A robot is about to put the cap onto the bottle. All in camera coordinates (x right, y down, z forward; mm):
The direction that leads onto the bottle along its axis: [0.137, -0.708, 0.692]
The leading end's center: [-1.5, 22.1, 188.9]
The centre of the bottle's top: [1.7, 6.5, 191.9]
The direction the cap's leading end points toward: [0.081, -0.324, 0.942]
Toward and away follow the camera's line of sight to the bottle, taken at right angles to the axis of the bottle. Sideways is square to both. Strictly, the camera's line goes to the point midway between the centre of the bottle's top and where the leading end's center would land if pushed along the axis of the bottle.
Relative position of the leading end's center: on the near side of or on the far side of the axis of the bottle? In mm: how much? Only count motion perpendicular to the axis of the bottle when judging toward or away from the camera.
far side, 8.9 mm
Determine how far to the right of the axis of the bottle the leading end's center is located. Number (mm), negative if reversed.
-0.4
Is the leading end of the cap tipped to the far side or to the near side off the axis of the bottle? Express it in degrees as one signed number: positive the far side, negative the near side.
26.7
